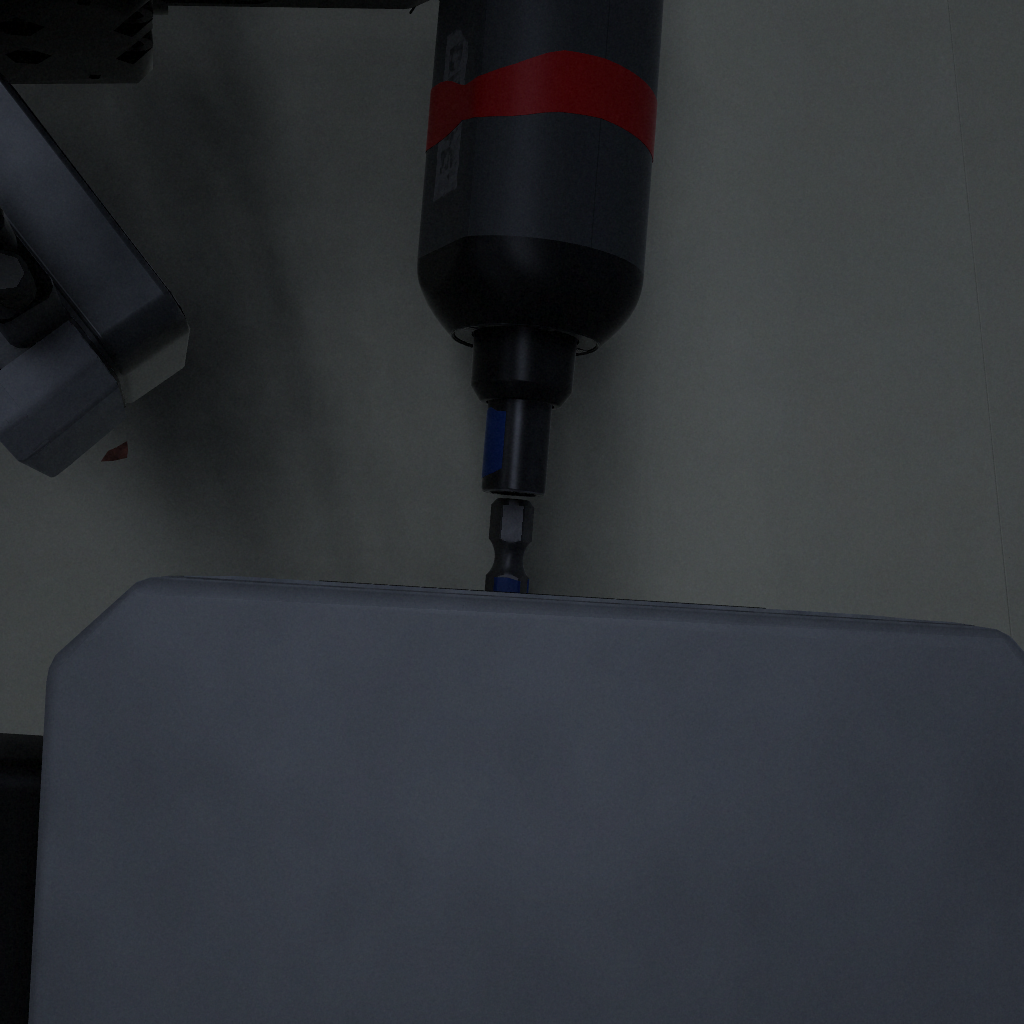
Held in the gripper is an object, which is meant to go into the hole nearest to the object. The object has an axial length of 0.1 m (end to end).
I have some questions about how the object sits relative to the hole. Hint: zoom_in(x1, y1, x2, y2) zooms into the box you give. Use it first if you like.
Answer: zoom_in(440, 450, 580, 590)
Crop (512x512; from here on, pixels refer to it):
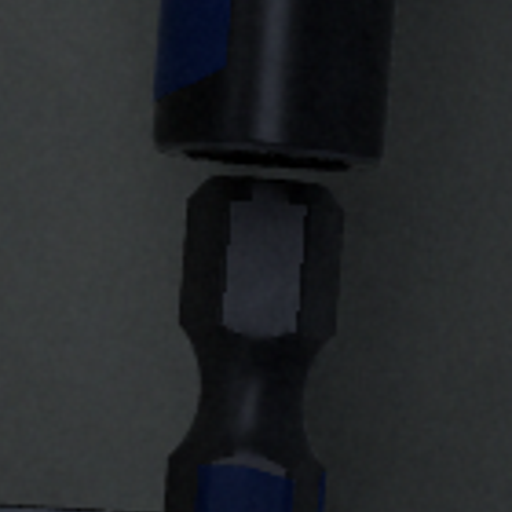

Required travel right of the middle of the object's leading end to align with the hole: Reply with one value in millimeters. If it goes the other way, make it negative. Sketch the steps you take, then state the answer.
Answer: Leading end at [268, 180], hole at [267, 159]
Gap along the axis ≈ 0.7 mm
Pushed straight in, it lands at [269, 166]
Its miss has a component of 2.2 px right
Scale that way ≈ 22.54 px/mm
Offset = 2.2 / 22.54 = 0.1 mm
Answer: -0.1

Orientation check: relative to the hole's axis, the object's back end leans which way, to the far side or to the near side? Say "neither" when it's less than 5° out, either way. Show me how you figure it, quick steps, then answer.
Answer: If it were straight, the object would be seen about 87° from end-on
It's seen about 88° from end-on
Its back end leans 88 - 87 = 1° to the far side, so its leading end points to the near side
Answer: neither

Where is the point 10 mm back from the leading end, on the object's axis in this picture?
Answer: [251, 402]

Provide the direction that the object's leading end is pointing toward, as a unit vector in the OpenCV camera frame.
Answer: [0.08, -1.00, 0.03]

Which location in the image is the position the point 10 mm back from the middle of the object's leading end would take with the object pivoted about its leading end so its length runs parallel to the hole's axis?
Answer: [250, 402]

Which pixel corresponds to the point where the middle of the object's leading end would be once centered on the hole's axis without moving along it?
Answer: [266, 173]

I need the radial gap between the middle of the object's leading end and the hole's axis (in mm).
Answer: 4.9
